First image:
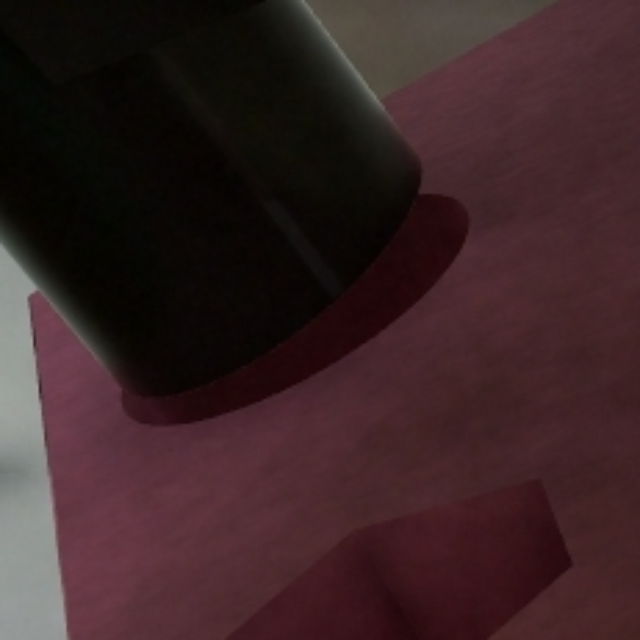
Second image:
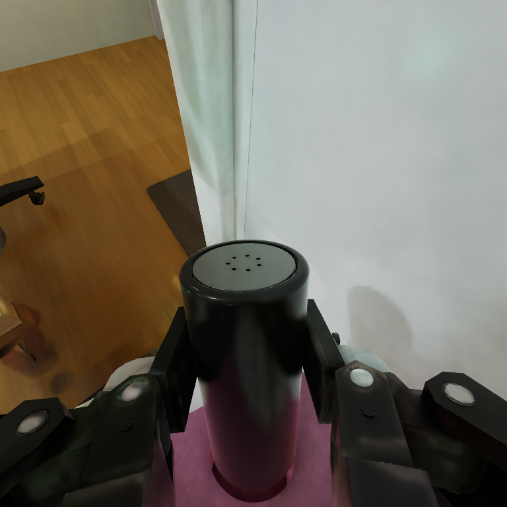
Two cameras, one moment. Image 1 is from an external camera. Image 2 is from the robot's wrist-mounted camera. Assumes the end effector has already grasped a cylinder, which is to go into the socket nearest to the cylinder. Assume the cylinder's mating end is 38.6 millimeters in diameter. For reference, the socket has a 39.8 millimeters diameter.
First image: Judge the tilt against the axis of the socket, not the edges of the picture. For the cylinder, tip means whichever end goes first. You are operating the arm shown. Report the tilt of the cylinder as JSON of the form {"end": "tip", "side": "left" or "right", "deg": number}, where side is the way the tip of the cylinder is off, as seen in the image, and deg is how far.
{"end": "tip", "side": "right", "deg": 7}

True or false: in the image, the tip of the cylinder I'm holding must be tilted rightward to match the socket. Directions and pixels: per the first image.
False

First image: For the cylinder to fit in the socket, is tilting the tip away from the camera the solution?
No
